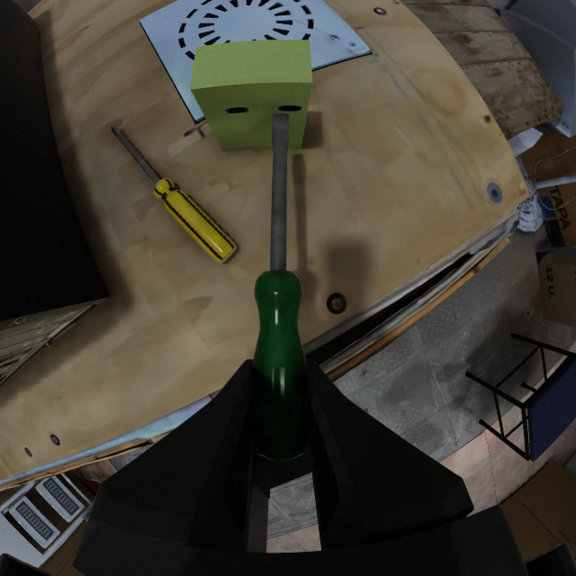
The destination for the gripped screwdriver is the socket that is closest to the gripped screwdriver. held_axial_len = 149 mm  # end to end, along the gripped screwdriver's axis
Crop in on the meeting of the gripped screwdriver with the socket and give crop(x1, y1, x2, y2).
crop(230, 70, 340, 180)
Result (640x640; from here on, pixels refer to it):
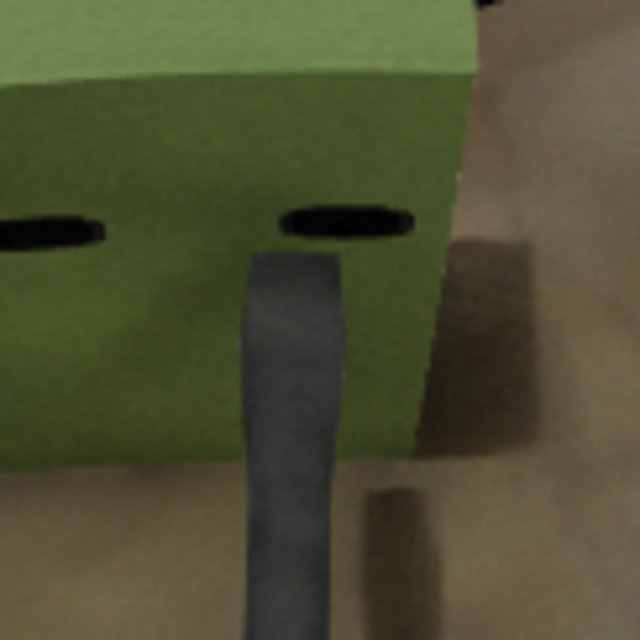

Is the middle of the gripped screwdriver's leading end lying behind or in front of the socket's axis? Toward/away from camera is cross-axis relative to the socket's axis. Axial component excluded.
in front

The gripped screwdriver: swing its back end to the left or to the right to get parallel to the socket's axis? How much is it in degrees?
0°

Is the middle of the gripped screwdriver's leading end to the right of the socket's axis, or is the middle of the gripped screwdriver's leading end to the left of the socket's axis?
left

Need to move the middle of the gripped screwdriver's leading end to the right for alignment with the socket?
yes

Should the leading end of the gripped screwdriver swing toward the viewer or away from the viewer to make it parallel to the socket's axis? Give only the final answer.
toward

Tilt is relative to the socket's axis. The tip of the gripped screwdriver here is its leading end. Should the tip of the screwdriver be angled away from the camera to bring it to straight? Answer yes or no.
no
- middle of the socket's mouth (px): (347,222)
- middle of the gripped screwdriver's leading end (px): (294,255)
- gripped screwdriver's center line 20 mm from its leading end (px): (293,440)
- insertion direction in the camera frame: [-0.02, -1.00, -0.08]
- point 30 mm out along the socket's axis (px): (353,534)
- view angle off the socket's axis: 59°
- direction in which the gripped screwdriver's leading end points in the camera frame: [-0.01, -0.99, 0.14]
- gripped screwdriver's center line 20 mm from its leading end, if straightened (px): (297,467)
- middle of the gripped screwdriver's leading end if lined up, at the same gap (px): (348,274)
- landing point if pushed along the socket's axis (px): (294,203)
